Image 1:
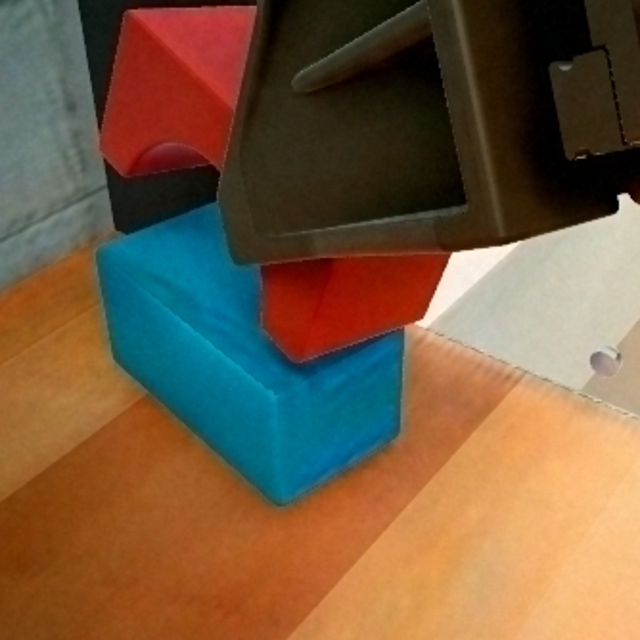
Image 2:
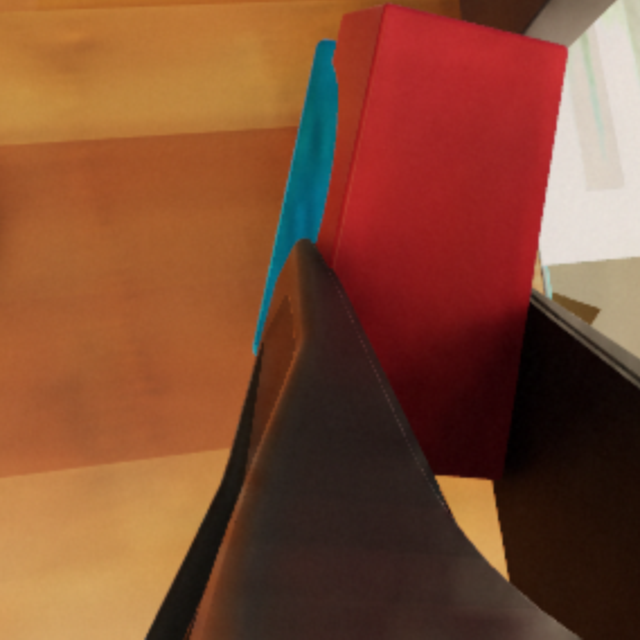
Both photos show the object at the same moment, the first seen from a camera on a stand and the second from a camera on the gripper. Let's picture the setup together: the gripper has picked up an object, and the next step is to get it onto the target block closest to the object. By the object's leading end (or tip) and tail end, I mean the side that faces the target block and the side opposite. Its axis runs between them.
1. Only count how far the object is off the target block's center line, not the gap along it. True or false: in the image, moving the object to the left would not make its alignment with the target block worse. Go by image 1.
True
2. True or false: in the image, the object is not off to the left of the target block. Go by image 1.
True
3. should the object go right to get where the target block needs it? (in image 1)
no
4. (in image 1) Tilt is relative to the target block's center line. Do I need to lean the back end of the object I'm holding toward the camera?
No.
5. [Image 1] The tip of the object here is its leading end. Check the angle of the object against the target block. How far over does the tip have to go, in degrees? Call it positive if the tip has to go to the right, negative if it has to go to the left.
+17°
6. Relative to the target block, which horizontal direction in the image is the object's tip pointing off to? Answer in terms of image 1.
Left
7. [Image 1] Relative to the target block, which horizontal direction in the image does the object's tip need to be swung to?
Right
